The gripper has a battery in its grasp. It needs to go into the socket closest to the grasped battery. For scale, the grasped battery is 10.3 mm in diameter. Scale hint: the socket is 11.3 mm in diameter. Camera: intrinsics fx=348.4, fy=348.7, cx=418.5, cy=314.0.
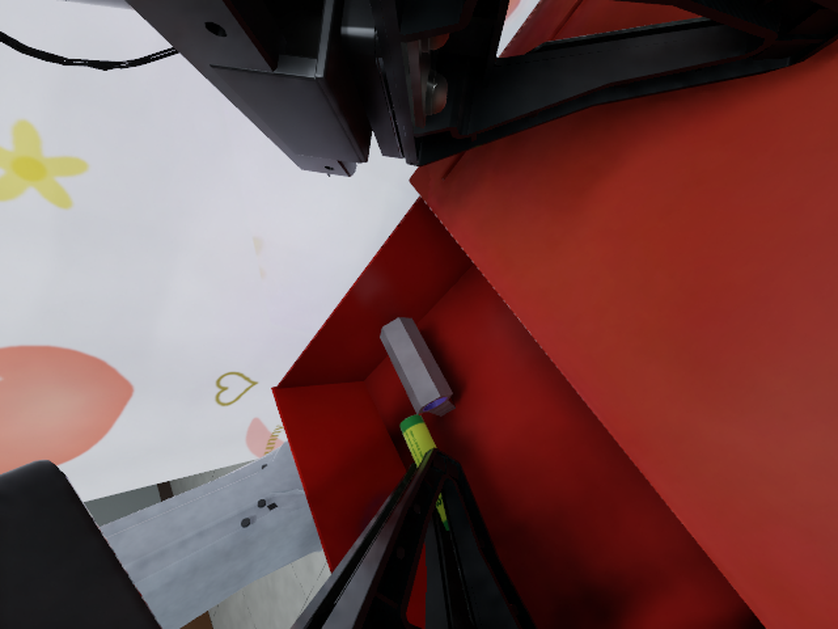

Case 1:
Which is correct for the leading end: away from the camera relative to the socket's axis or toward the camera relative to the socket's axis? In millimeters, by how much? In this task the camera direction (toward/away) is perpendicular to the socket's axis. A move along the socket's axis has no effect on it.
Can't tell exactly from this view: probably between 12 mm toward and 0 mm. I'd look again from closer, or from another side.

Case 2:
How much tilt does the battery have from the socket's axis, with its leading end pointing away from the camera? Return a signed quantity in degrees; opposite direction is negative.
7

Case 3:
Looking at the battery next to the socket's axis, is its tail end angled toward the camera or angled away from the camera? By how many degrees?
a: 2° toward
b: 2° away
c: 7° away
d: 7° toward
d
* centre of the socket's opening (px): (435, 404)
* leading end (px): (409, 418)
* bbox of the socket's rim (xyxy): [424, 397, 445, 410]
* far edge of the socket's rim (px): (435, 406)
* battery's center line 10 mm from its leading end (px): (419, 439)
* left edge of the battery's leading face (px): (398, 423)
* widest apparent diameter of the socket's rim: 25 px
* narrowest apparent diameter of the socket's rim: 5 px
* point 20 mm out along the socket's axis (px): (456, 445)
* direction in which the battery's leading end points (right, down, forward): [-0.43, -0.72, 0.54]
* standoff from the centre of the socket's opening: 2 mm
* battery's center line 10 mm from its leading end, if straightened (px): (419, 440)
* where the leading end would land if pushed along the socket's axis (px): (407, 414)
